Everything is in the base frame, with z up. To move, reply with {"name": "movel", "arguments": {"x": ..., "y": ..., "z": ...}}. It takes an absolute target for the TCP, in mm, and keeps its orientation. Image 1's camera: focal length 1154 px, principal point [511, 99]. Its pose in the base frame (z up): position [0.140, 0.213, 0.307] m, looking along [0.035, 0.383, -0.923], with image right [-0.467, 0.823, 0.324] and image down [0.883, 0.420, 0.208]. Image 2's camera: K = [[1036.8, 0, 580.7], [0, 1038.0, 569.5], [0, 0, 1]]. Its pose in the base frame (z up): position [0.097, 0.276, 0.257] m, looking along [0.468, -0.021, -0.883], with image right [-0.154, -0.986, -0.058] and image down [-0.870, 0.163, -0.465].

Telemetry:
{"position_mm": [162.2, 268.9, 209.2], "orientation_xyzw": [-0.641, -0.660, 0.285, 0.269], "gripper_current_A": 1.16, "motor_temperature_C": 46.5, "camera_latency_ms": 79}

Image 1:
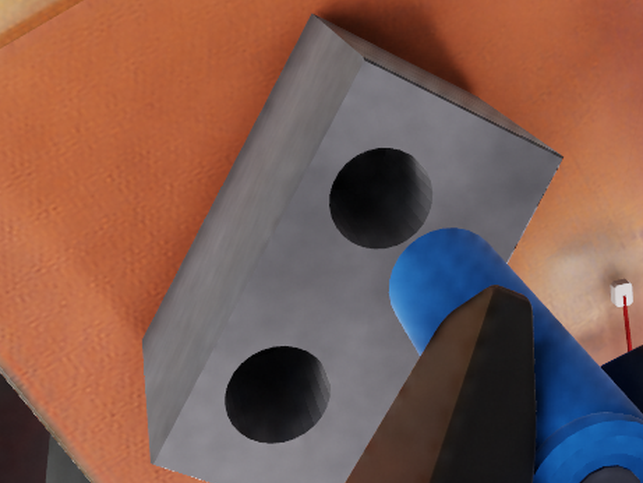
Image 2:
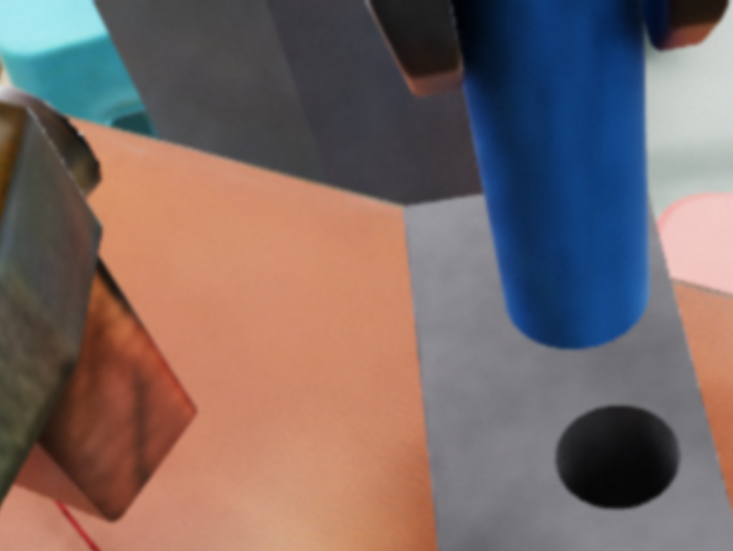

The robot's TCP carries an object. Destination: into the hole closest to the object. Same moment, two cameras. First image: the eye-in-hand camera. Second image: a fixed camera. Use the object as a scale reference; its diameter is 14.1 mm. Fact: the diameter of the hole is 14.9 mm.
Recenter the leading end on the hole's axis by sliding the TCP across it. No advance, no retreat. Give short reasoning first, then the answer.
Now at [162.2, 268.9, 209.2]
Move by [-1.5, -3.0, 0.0]
x: 162.2 - 1.5 = 160.7
y: 268.9 - 3.0 = 265.9
z: 209.2 + 0.0 = 209.2
Answer: {"name": "movel", "arguments": {"x": 160.7, "y": 265.9, "z": 209.2}}
